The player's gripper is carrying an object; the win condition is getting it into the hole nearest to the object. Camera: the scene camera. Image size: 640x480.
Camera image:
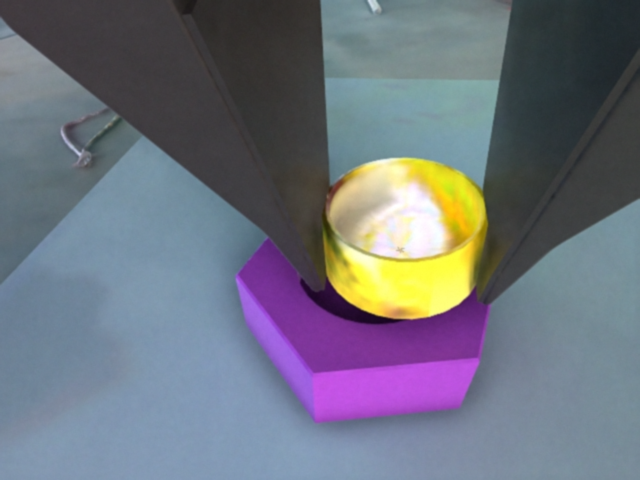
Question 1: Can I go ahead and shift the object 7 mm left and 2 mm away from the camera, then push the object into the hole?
No. Tilt the object's back end 4° right and 4° away from the camera, pivoting on its bottom. Then make that move, and guide it straight in.
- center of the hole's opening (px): (370, 263)
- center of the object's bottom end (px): (399, 257)
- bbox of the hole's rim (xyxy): [296, 217, 446, 324]
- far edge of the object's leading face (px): (403, 208)
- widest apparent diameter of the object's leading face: 156 px
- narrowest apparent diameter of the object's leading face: 113 px
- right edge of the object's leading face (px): (480, 264)
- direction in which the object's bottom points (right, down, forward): [0.10, 0.71, 0.70]
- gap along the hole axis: 6 mm
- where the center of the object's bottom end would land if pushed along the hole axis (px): (397, 273)
